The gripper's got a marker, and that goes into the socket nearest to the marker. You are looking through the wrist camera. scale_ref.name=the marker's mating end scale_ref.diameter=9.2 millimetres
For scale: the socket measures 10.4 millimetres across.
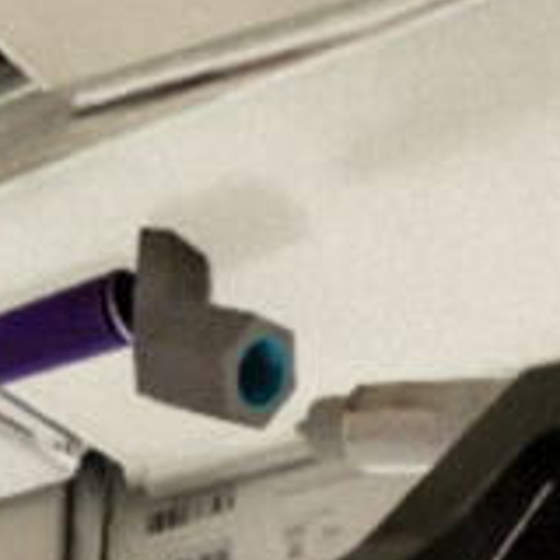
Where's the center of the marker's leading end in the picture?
[296, 429]

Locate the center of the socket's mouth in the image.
[261, 373]

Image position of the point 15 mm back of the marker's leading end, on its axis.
[379, 426]

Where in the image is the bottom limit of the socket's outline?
[253, 407]

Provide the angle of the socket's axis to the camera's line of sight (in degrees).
50

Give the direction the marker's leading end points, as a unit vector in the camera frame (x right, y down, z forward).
[-0.82, 0.02, 0.57]

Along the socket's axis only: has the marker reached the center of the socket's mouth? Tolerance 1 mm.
no

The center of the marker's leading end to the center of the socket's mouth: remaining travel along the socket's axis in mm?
10.9 mm

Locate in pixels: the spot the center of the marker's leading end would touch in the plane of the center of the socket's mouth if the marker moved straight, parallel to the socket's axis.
[241, 415]

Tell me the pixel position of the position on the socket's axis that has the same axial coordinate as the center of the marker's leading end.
[317, 386]

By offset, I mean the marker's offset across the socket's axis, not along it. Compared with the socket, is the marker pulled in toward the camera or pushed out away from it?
Pulled in

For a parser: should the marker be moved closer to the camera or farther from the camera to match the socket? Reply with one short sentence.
It should be moved farther from the camera.

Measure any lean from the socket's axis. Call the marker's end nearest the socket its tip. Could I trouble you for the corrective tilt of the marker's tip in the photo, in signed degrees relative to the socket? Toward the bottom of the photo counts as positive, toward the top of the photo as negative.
-12°

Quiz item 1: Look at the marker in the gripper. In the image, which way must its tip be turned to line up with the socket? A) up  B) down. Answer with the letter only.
A
